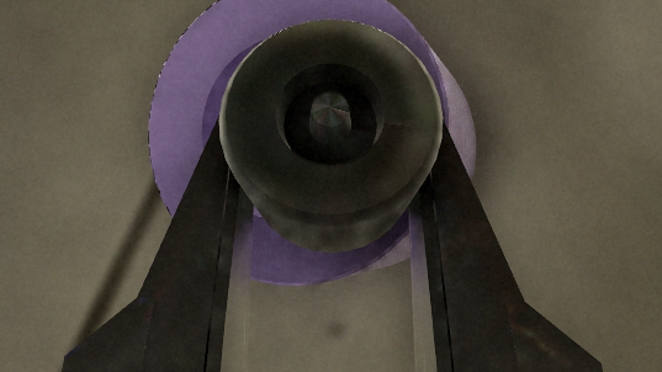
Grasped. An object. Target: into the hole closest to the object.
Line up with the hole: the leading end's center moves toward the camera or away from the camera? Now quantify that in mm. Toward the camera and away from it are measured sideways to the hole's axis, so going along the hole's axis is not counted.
Away, 9.0 mm
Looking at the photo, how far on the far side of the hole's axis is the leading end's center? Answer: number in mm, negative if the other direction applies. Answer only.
-9.0
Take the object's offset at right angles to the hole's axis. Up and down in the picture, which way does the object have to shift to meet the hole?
Up
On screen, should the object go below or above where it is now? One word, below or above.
above
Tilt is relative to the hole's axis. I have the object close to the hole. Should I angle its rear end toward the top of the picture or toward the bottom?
Bottom
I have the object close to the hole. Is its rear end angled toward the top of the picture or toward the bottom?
Top
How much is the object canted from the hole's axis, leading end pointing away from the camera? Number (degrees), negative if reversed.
9
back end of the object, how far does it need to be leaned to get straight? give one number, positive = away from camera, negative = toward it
+9°
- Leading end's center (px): (330, 176)
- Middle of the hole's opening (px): (289, 127)
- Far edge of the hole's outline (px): (205, 104)
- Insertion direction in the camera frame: [0.30, 0.07, 0.95]
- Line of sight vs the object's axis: 18 degrees
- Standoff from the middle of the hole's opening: 9.0 mm
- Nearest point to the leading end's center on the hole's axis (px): (266, 119)
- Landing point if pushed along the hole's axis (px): (349, 180)
